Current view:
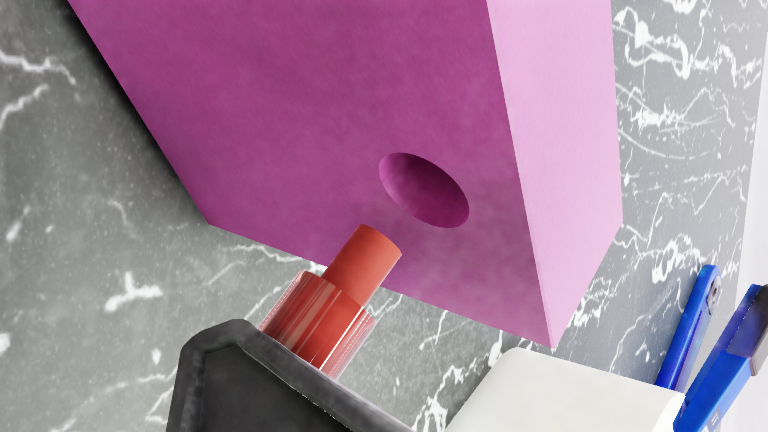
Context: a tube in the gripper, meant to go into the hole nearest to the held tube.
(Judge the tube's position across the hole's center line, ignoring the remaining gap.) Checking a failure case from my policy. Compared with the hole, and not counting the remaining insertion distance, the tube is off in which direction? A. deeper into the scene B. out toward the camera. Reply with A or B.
B

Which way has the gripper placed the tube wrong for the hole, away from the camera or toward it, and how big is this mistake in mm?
Toward the camera, 3 mm.

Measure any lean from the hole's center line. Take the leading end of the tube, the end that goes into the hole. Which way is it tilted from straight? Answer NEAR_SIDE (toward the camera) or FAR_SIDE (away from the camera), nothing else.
NEAR_SIDE
